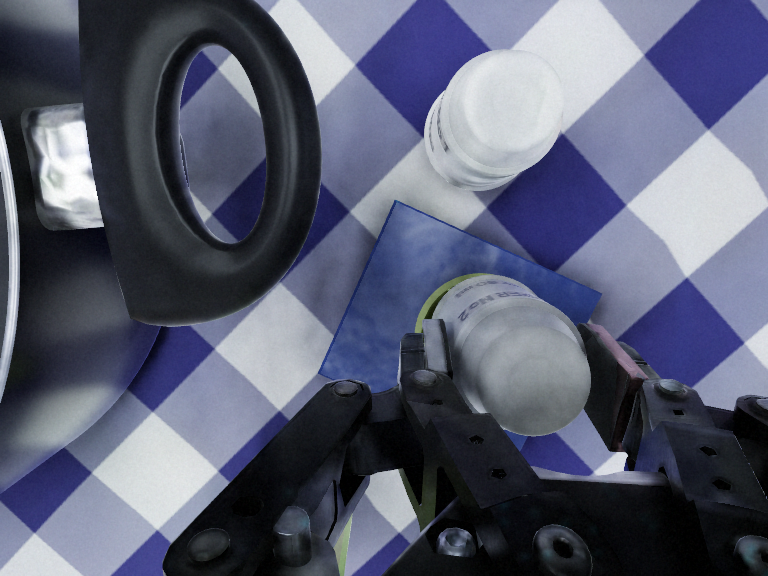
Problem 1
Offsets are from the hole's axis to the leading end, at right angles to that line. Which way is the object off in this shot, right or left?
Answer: It's off to the right.
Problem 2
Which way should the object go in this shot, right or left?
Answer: It should go left.
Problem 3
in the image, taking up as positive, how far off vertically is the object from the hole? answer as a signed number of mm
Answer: +4.8 mm
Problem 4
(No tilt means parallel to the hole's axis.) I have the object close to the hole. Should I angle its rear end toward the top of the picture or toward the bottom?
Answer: Bottom
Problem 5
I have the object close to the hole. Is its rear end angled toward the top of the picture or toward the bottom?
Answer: Top
